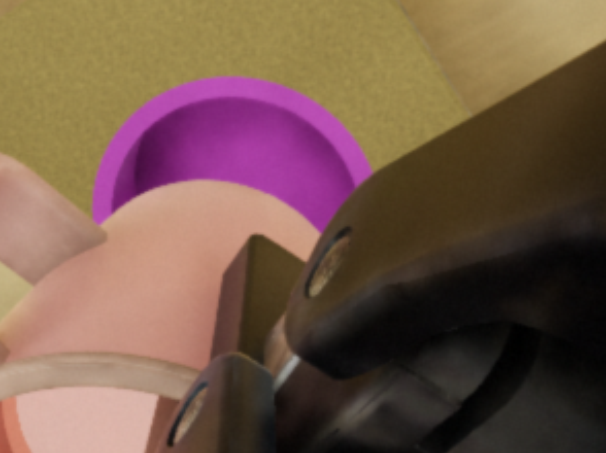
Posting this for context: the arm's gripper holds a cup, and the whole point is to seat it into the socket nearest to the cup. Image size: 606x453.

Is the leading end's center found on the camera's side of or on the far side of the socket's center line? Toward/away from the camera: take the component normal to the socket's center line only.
Camera's side

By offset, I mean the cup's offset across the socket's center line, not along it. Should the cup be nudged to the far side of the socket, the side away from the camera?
Yes

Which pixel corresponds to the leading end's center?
(214, 300)

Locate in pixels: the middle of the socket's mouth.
(233, 218)

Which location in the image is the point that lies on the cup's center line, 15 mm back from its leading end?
(200, 348)

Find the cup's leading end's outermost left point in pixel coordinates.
(87, 260)

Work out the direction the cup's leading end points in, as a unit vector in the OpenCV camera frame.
[0.18, -0.31, 0.93]

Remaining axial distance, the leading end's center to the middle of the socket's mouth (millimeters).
55.5 mm

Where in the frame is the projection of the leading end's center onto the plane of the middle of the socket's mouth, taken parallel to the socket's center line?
(244, 197)

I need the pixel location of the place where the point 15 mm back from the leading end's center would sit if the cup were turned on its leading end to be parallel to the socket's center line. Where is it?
(203, 340)
